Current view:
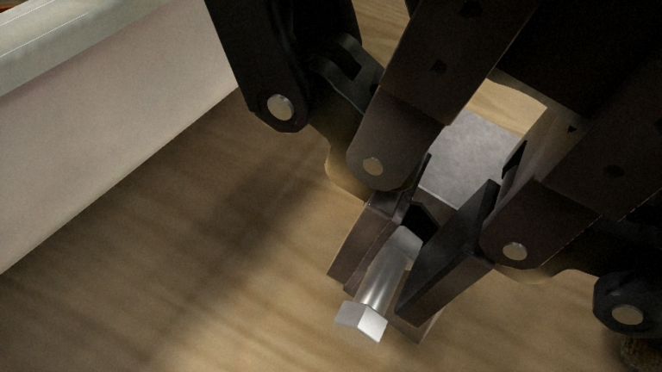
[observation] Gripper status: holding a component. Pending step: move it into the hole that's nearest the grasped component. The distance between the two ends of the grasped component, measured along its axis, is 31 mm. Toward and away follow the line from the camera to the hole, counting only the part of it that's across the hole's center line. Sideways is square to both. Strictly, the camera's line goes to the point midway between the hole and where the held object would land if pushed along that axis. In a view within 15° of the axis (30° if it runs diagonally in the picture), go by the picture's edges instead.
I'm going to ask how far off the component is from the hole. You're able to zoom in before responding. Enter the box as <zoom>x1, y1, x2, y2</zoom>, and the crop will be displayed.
<zoom>250, 142, 480, 372</zoom>
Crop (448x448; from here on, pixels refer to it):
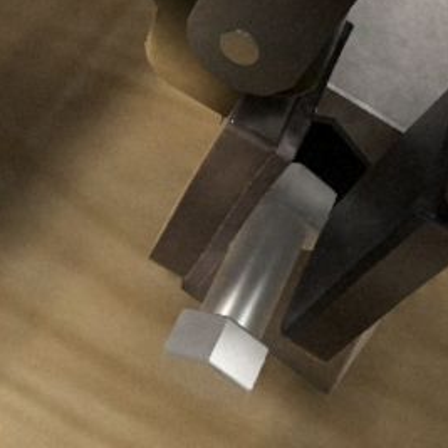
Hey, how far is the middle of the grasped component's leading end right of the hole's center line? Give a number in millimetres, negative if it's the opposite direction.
0
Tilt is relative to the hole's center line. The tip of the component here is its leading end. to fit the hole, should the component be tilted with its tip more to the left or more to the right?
right
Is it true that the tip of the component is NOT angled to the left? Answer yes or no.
no
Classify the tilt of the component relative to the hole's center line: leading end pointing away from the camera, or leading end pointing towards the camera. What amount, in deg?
4° towards
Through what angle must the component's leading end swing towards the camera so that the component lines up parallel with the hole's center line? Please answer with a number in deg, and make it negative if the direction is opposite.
-4
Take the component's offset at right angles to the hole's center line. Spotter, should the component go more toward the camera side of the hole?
Yes
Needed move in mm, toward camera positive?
3 mm
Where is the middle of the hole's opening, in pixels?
[318, 160]
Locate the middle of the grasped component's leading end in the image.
[294, 185]
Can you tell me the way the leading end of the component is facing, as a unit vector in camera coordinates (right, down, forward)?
[0.44, -0.73, 0.53]
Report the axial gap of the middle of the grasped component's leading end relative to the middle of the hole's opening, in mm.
4
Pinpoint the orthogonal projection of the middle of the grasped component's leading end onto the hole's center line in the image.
[302, 178]
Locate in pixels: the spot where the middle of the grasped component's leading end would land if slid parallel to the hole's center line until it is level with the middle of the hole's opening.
[310, 168]
